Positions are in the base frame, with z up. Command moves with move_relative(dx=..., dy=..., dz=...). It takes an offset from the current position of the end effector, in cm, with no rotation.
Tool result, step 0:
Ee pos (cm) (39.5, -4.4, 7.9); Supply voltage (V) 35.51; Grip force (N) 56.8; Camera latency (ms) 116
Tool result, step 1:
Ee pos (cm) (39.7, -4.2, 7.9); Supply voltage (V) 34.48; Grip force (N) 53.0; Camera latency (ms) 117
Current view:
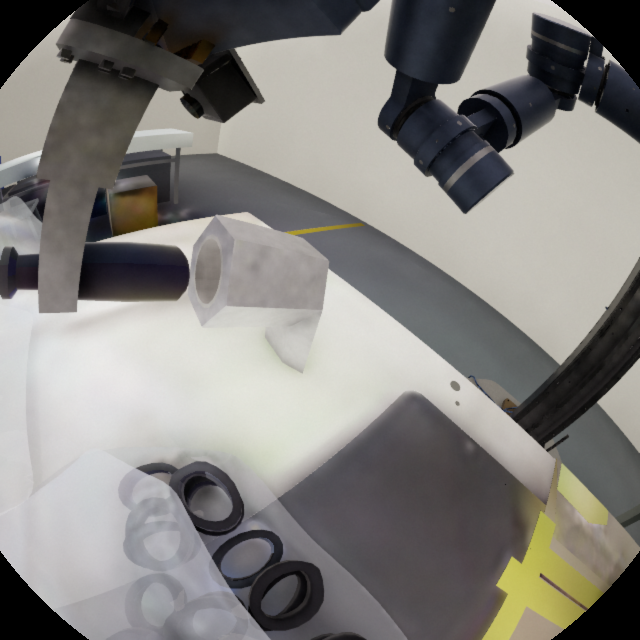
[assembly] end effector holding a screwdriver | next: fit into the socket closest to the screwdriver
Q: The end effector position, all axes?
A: (39.7, -4.2, 7.9)

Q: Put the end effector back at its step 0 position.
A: move_relative(dx=-0.2, dy=-0.2, dz=0.0)

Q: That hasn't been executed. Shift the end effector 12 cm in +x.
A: move_relative(dx=12.0, dy=0.0, dz=0.0)
